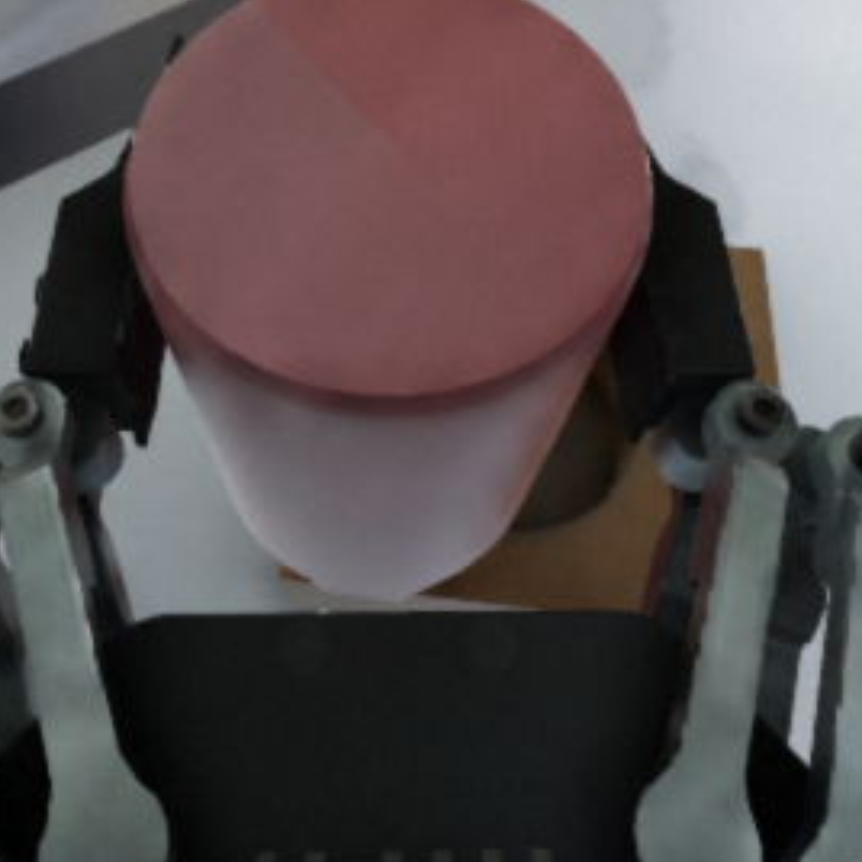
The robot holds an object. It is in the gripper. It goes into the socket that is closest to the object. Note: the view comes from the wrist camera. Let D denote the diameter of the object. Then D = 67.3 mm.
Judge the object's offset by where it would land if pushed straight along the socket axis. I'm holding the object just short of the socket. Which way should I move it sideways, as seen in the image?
Right.
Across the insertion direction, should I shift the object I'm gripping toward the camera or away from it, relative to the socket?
I should shift it away from the camera.
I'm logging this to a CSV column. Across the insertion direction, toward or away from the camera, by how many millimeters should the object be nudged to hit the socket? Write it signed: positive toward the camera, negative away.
-28.5
